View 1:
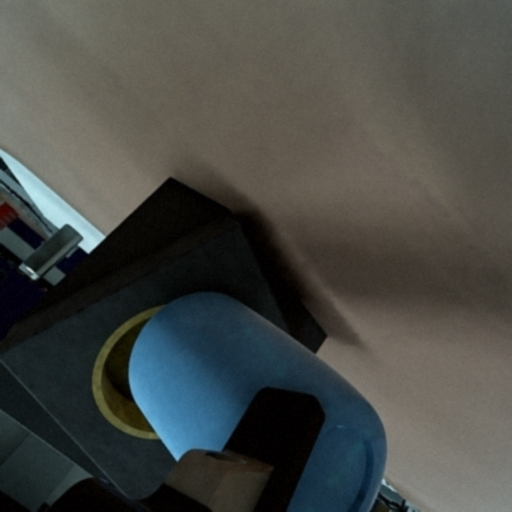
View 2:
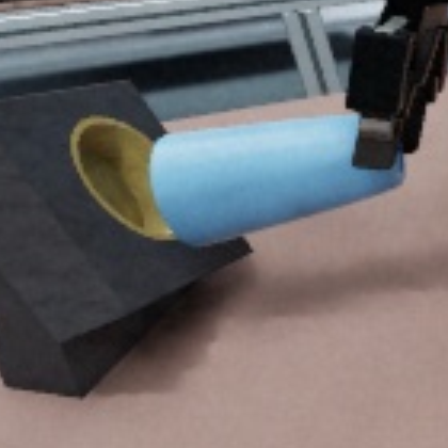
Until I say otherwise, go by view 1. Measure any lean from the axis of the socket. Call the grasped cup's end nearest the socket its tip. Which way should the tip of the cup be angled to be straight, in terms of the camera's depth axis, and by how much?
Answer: Toward the camera, 7°
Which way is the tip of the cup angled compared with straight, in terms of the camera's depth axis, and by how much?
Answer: Away from the camera, 7°
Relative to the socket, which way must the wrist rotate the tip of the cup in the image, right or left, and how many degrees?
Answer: Right, 12 degrees
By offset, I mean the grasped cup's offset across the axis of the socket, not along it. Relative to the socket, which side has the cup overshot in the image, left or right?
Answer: Right
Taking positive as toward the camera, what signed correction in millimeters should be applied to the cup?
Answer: -12.0 mm
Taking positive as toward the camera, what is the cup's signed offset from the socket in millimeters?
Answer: +12.0 mm
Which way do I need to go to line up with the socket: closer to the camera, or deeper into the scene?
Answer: Deeper into the scene.
